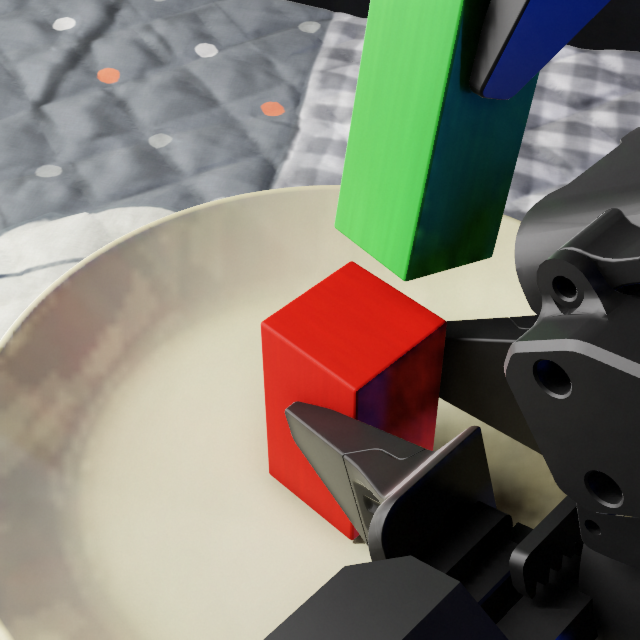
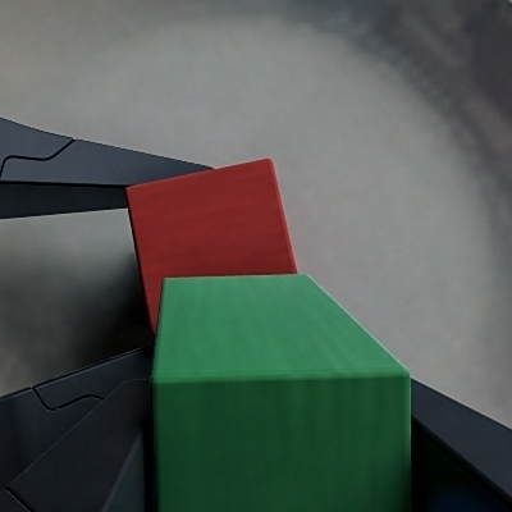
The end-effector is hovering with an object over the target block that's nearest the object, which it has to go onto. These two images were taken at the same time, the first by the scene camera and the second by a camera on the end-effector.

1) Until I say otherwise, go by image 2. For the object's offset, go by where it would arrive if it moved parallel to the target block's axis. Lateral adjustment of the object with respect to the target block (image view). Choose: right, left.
Left

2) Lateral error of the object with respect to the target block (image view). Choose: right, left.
Right

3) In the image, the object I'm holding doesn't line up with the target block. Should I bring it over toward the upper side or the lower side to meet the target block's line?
upper

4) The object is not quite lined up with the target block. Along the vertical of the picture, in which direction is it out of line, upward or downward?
Downward

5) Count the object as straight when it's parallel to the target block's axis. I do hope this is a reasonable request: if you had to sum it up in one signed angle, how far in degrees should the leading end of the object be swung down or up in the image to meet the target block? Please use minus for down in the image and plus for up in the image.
-12.3°

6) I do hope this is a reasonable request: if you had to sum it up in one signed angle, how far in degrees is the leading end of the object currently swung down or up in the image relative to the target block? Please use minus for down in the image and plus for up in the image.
+12.3°

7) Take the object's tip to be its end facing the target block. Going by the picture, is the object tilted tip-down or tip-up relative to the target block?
tip-up

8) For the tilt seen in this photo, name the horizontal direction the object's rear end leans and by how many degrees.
Right, 5.1°

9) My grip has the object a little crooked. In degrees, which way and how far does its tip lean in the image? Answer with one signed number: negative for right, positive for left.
5.1°

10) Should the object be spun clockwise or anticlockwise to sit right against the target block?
anticlockwise

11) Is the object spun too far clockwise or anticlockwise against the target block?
clockwise

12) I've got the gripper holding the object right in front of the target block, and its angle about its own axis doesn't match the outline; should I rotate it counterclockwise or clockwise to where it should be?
Rotate it 10.1° counterclockwise.
